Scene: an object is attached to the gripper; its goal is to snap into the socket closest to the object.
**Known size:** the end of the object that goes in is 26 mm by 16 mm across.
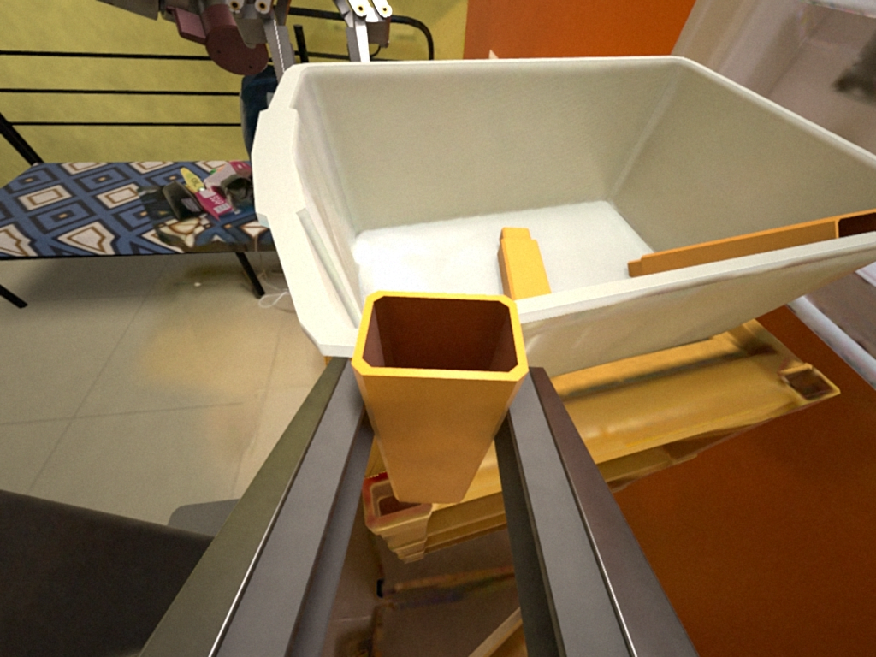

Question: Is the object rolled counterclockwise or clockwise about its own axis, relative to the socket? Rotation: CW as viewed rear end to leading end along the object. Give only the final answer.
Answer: clockwise

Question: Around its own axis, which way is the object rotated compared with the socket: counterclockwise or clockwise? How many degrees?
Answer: clockwise, 16°

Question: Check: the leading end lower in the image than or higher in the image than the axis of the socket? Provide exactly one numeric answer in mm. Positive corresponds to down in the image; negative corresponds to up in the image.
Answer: -3

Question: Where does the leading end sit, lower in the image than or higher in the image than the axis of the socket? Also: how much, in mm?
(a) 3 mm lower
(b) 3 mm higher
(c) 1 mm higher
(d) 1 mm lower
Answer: b

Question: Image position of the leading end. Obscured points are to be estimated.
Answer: (429, 487)

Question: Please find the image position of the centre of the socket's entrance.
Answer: (396, 494)

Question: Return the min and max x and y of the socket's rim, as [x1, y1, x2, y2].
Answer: [369, 471, 424, 518]

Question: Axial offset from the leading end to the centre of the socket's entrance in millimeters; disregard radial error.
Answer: Hard to tell from nearly end-on: probably 0 to 19 mm. A look from the side would settle it.

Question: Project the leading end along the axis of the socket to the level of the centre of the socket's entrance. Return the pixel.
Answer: (429, 487)
